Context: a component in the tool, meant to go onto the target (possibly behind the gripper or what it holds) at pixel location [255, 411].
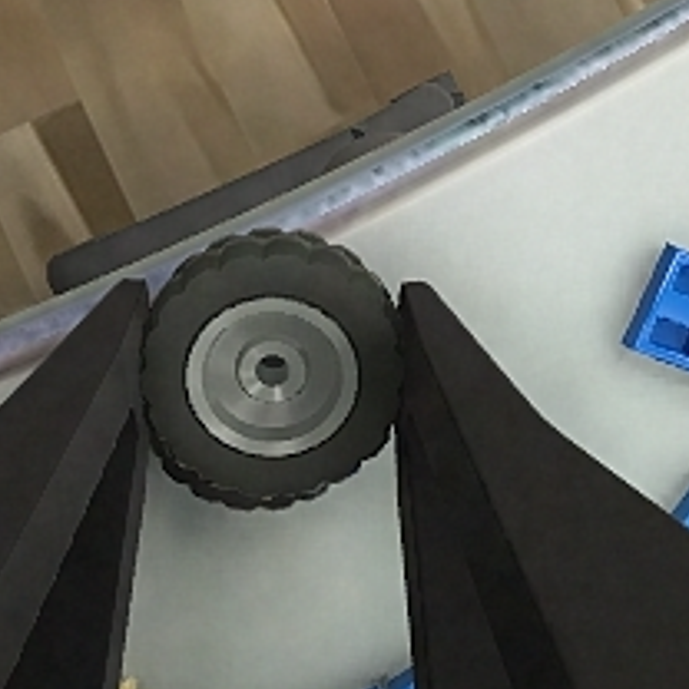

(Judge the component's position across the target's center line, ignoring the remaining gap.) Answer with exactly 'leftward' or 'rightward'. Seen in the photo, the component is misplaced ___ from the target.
rightward
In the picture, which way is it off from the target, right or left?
right
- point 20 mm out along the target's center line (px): (246,471)
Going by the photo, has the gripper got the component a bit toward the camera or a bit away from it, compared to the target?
A bit toward the camera, 9.7 mm.
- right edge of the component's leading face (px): (397,356)
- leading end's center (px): (274,345)
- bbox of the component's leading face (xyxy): [151, 225, 398, 456]
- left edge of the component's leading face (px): (151,329)
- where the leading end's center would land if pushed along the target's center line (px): (274,340)
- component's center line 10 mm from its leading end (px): (272,369)
